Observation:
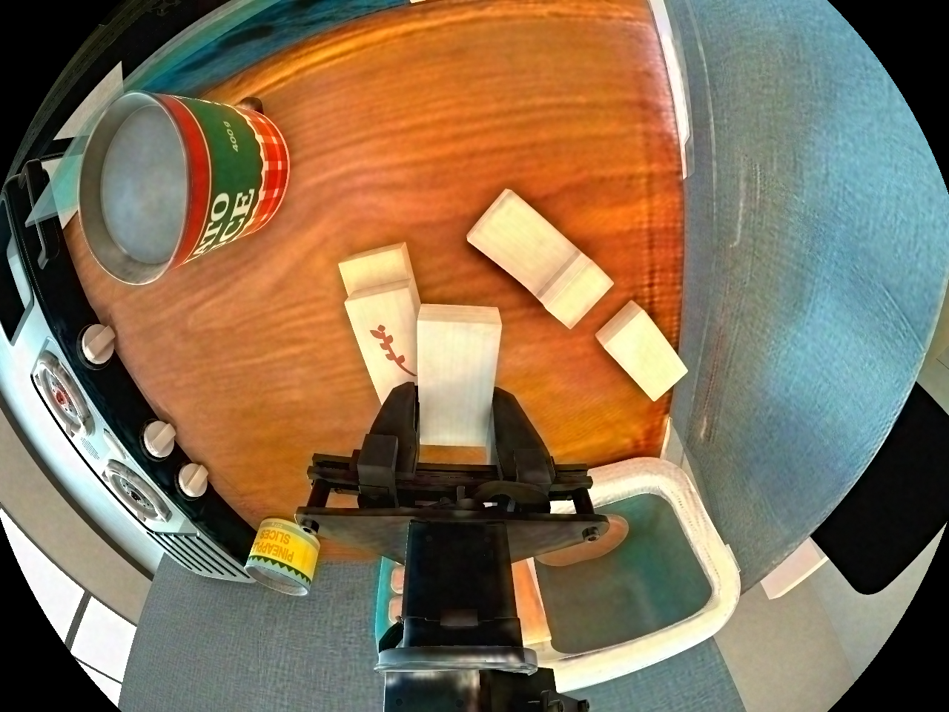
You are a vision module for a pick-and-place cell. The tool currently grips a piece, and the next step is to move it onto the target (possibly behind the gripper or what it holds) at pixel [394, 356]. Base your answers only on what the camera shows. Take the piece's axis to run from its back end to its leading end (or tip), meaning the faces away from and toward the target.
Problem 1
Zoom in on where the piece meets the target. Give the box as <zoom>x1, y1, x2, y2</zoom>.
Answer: <zoom>290, 120, 630, 460</zoom>
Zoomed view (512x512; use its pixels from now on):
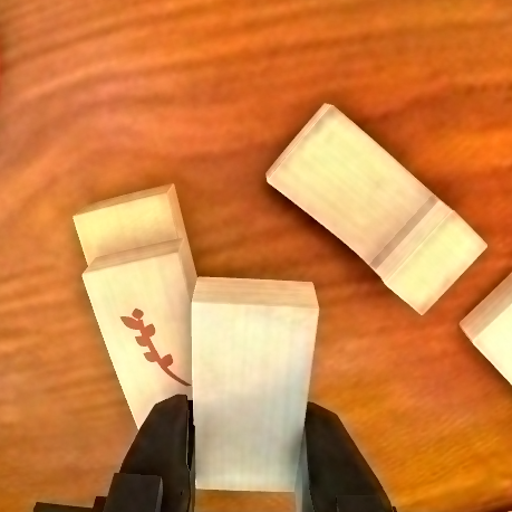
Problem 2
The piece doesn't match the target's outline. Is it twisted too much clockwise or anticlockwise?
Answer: clockwise
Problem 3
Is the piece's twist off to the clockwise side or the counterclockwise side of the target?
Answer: clockwise
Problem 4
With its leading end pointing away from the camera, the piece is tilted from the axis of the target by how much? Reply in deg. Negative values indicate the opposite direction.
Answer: -2
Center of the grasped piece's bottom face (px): [249, 378]
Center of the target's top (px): [157, 356]
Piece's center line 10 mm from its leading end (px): [249, 400]
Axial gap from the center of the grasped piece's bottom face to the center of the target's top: 12 mm
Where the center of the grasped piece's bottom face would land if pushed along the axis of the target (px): [249, 357]
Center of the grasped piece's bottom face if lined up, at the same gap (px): [151, 376]
